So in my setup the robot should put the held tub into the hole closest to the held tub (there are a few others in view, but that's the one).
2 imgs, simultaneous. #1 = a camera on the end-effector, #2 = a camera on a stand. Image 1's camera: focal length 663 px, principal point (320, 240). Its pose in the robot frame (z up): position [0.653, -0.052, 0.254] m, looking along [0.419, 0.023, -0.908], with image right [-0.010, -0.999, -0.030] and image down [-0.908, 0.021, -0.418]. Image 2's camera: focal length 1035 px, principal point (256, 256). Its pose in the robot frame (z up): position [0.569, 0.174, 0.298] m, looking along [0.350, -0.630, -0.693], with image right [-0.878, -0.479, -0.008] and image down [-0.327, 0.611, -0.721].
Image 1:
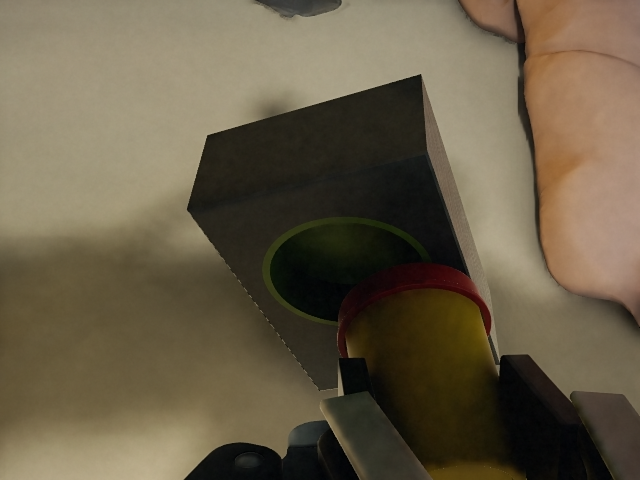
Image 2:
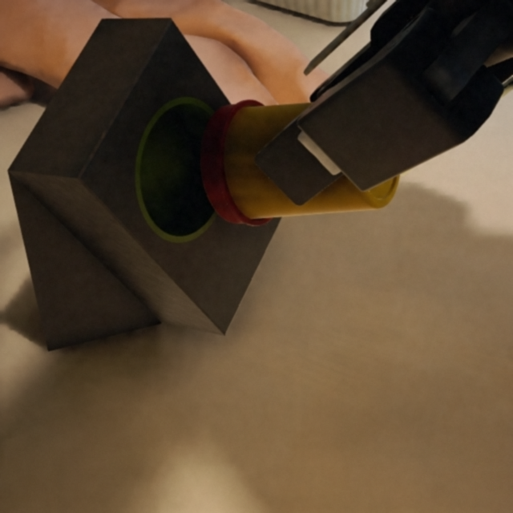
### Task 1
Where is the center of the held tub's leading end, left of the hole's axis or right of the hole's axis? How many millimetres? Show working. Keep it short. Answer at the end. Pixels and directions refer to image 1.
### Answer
Leading end at (408, 311), hole at (347, 276)
Gap along the axis ≈ 4.9 mm
Pushed straight in, it lands at (408, 297)
Its miss has a component of 60.8 px right
Scale that way ≈ 3.4 px/mm
Offset = 60.8 / 3.4 = 17.9 mm
So: Right, 17.9 mm
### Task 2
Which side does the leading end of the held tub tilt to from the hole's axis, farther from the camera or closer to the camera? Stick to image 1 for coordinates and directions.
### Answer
Farther
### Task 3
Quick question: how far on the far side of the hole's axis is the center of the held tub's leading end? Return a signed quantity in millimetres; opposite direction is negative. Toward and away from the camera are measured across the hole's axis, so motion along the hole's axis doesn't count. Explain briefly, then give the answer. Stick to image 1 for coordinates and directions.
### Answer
Image 1: leading end at (408, 311), hole at (347, 276)
Image 2: leading end at (233, 164), hole at (185, 170)
Let g be the gap along the axis, d the offset away from image 1's camera, and s the offset to the right in image 1
s ≈ 17.9 mm
In image 1 it looks 9.3 mm out along the axis: 0.77 g + 0.63 d - 0.04 s = 9.3
In image 2 it looks -3.8 mm across the axis (down is positive): 0.77 d - 0.63 s = -3.8
Solving: g = 5.1 mm, d = 9.7 mm
So: 9.7
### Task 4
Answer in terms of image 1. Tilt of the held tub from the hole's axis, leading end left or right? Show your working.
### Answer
Leading end at (408, 311)
50 mm back along its center line: (445, 470)
If it were straight, that would be at (415, 477)
The difference has a component of 29.4 px right
At about 4.19 px/mm, that's 29.4 / 4.19 = 7.0 mm
Its back end leans asin(7.0 / 50) = 8° that way, so its leading end points left
So: Left
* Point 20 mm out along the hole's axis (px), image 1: (345, 334)
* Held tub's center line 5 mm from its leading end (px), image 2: (245, 163)
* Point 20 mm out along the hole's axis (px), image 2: (231, 175)
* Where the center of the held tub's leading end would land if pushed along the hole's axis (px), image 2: (222, 163)
